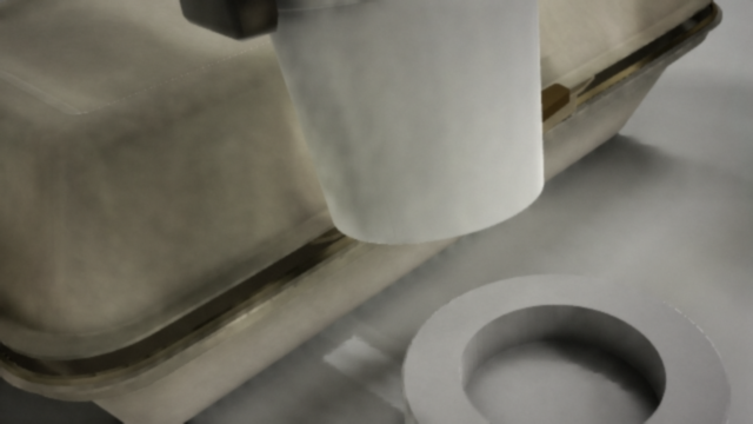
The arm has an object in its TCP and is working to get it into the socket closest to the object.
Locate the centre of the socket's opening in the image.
(560, 368)

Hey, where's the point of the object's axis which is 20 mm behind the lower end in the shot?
(415, 85)

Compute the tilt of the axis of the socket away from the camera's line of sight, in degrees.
47

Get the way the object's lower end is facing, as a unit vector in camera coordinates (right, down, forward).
[0.20, 0.91, 0.36]

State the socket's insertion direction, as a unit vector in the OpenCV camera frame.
[0.09, 0.84, 0.54]

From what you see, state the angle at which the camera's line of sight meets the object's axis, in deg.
69

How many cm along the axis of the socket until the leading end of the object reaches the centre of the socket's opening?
4.17 cm

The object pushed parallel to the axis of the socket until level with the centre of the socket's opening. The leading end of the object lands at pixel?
(448, 377)

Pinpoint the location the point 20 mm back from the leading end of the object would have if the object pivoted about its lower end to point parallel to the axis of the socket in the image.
(430, 92)

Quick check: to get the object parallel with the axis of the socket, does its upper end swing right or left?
Right

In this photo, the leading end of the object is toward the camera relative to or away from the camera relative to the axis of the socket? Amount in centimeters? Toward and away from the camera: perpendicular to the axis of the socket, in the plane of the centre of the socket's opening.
0.26 cm toward

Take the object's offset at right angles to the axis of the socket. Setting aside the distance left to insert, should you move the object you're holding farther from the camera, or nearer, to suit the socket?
Farther

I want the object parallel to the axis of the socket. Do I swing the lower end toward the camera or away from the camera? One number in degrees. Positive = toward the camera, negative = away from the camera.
-10

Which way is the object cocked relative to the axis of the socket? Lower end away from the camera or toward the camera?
Toward
